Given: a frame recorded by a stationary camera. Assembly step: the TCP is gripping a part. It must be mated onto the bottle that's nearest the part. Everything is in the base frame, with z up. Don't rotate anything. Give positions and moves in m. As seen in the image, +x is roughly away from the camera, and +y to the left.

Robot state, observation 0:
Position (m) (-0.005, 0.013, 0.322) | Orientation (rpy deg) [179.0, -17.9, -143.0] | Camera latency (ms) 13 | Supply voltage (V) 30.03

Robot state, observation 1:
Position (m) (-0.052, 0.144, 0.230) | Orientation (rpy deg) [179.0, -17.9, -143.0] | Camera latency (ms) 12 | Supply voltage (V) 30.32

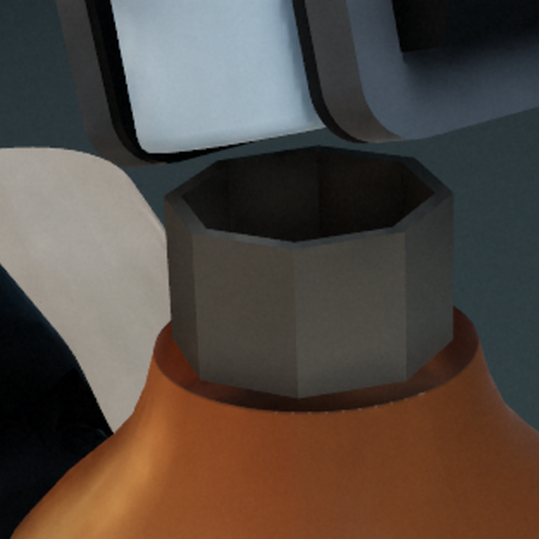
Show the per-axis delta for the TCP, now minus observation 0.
(-0.047, 0.131, -0.092)

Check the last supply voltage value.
30.32 V

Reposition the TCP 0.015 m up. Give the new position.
(-0.052, 0.144, 0.245)
